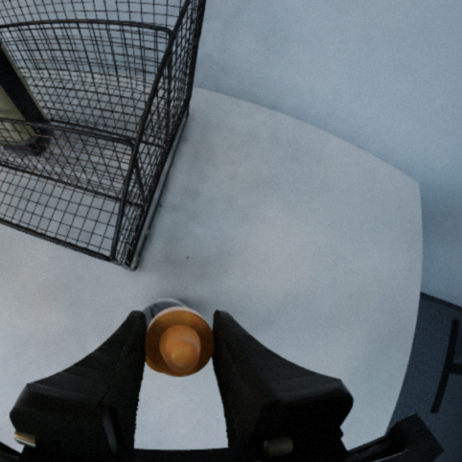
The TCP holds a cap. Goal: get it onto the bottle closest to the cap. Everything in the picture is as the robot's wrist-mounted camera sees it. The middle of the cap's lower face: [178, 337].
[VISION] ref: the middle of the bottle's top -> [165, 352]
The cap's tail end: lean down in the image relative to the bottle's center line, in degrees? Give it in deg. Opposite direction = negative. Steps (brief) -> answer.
Leading end at [178, 337]
30 mm back along its center line: [180, 349]
If it were straight, that would be at [181, 350]
The difference has a component of 0.7 px up in the image
At about 2.5 px/mm, that's 0.7 / 2.5 = 0.3 mm
Its tail end leans asin(0.3 / 30) = 1° that way, so its leading end points down in the image
Answer: -1
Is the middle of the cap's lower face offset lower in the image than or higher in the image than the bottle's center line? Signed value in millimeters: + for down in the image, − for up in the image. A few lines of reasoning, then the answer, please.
Leading end at [178, 337], bottle at [165, 352]
Gap along the axis ≈ 15.8 mm
Pushed straight on, it lands at [177, 333]
Its miss has a component of 19.2 px up in the image
Scale that way ≈ 1.74 px/mm
Offset = 19.2 / 1.74 = 11.0 mm
Answer: -11.0
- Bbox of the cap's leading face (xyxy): [146, 306, 209, 367]
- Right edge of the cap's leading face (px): [210, 337]
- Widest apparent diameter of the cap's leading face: 64 px
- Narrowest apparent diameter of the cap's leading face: 61 px
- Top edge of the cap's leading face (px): [178, 306]
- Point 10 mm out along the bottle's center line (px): [165, 356]
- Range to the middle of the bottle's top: 15.0 cm
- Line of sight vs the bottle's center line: 13°
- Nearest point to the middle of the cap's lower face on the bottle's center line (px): [164, 359]
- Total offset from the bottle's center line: 12.9 mm
